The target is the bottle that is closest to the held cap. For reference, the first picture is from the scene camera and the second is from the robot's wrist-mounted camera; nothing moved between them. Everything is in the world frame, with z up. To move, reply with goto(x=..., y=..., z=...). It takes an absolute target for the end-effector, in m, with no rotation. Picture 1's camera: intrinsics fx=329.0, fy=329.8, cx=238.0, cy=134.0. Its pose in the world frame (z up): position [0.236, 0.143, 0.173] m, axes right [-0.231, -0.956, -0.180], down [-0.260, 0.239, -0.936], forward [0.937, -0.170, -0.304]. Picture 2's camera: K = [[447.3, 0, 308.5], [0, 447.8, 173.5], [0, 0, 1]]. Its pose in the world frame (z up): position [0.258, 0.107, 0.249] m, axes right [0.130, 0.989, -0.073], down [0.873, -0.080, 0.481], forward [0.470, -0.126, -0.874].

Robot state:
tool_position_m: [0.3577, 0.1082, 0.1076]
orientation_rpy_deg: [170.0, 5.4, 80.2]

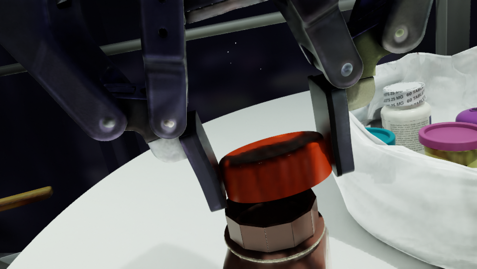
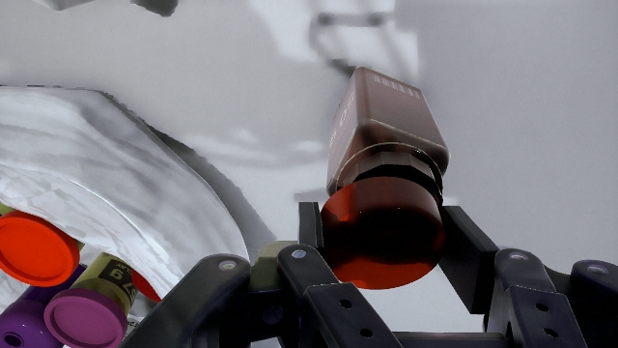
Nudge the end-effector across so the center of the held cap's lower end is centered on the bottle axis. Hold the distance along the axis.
goto(x=0.3563, y=0.1139, z=0.1076)
